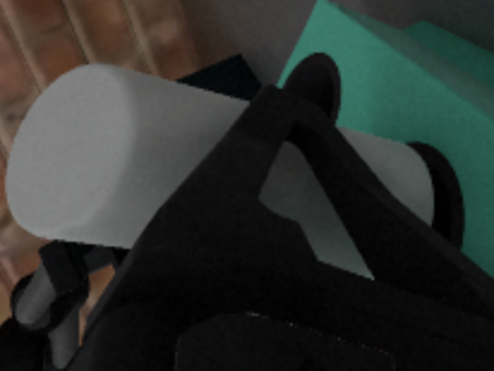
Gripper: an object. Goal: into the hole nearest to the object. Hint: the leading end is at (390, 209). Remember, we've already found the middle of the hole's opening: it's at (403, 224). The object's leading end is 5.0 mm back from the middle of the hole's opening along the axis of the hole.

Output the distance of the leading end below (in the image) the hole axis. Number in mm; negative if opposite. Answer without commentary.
-3.0

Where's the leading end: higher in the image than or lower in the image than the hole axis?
higher

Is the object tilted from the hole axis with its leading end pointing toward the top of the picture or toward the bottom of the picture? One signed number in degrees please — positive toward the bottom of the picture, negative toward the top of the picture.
-1.5

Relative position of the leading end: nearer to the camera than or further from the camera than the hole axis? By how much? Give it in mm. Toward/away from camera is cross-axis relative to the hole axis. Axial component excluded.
further, 0.4 mm
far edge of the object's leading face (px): (352, 200)
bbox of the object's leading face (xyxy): [350, 143, 436, 280]
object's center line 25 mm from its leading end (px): (311, 193)
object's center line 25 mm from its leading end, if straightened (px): (312, 190)
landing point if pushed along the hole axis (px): (404, 212)
